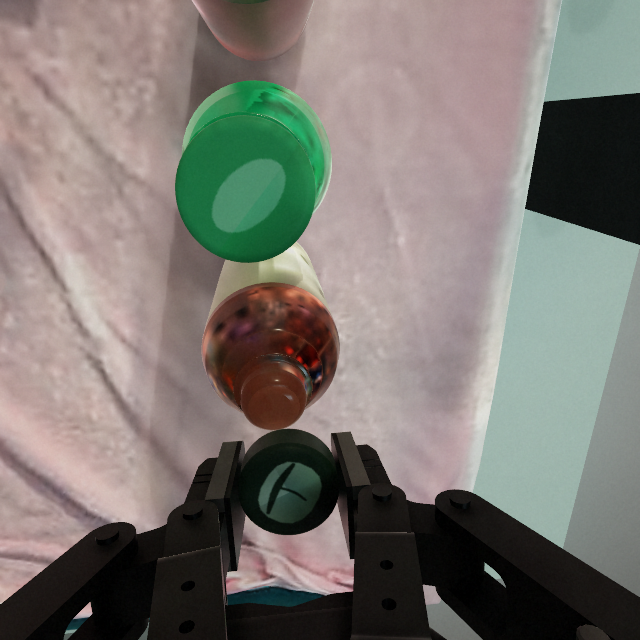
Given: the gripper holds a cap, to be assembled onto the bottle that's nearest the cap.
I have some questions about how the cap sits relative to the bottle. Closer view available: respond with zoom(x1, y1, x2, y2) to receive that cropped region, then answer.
zoom(190, 390, 400, 600)
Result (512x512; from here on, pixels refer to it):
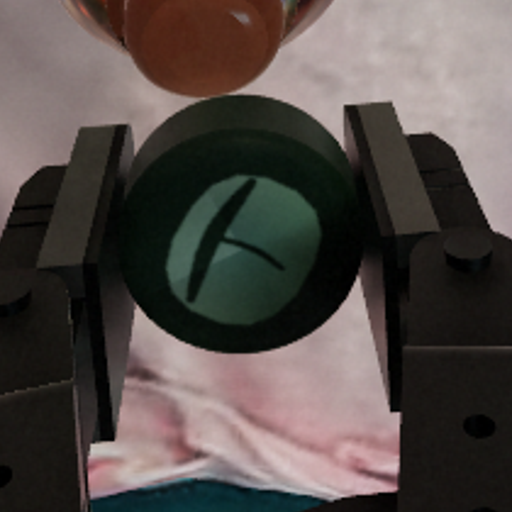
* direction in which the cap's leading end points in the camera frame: [-0.09, -0.13, 0.99]
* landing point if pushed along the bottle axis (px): (234, 67)
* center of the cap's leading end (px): (242, 193)
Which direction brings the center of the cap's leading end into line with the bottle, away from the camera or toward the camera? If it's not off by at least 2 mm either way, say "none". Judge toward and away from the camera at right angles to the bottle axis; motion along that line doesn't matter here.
toward
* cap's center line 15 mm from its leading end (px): (245, 249)
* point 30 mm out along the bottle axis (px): (208, 175)
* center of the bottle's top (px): (204, 46)
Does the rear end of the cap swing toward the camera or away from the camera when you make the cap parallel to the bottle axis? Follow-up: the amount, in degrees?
away, 16 degrees
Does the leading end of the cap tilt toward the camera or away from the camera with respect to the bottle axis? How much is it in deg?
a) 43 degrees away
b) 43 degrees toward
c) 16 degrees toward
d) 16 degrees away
d
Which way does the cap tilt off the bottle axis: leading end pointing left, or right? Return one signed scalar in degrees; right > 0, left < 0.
1
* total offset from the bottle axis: 6.3 mm
